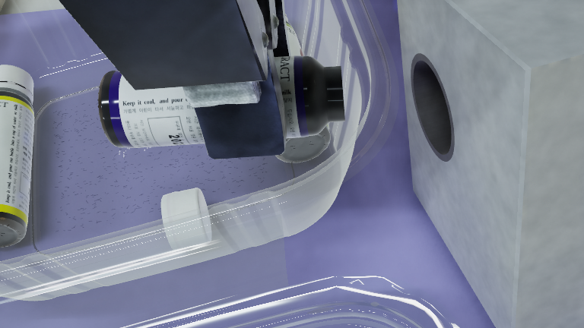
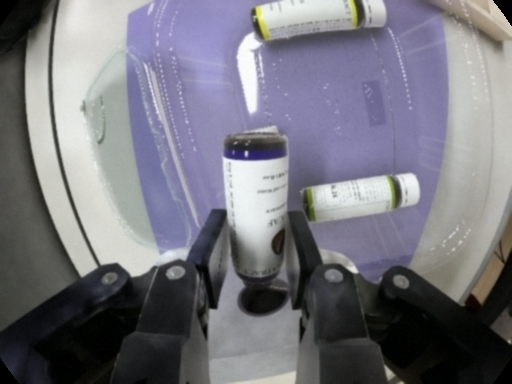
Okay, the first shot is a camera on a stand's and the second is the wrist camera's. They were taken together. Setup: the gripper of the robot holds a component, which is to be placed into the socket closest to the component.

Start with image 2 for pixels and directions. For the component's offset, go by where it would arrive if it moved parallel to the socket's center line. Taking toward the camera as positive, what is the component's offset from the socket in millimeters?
12.0 mm
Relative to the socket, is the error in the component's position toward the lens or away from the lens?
Toward the lens
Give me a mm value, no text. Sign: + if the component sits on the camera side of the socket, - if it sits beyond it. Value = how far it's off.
12.0
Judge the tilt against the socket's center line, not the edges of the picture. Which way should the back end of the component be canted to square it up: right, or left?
It should be canted left.
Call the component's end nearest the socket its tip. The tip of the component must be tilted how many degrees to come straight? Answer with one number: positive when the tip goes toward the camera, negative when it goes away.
+7°
